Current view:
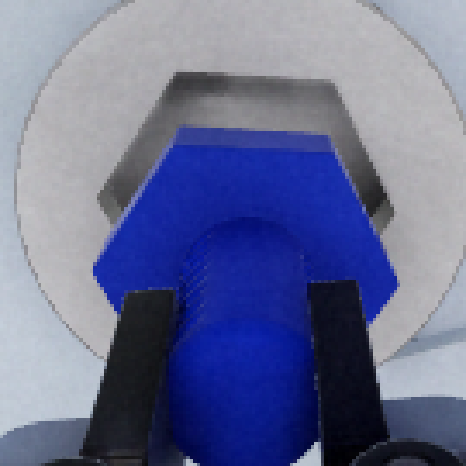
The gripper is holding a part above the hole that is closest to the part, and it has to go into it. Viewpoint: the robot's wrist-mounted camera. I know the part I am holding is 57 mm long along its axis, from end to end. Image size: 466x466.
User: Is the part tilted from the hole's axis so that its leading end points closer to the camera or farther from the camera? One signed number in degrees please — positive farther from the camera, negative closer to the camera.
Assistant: 1
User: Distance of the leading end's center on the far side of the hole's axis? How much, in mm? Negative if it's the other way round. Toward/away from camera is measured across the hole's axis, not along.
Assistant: 4.5
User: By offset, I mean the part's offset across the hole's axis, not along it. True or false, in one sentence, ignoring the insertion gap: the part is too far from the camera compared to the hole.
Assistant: True, it is too far from the camera.
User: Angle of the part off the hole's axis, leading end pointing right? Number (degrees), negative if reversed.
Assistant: 0
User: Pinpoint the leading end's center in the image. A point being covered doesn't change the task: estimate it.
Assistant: (247, 249)
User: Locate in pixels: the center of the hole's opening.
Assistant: (247, 206)
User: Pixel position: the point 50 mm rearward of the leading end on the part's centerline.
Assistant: (247, 388)
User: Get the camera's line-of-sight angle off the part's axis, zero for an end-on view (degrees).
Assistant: 21°
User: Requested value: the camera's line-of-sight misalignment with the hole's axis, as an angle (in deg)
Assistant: 19°
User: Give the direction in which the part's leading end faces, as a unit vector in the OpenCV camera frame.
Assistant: [-0.04, -0.30, 0.95]
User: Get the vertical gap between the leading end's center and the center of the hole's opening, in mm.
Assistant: 11.3 mm
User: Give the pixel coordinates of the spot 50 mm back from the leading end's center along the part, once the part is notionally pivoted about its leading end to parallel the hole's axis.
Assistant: (247, 391)
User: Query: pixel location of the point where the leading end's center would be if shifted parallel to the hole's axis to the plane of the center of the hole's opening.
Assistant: (247, 228)
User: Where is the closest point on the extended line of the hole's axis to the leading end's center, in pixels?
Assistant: (247, 226)
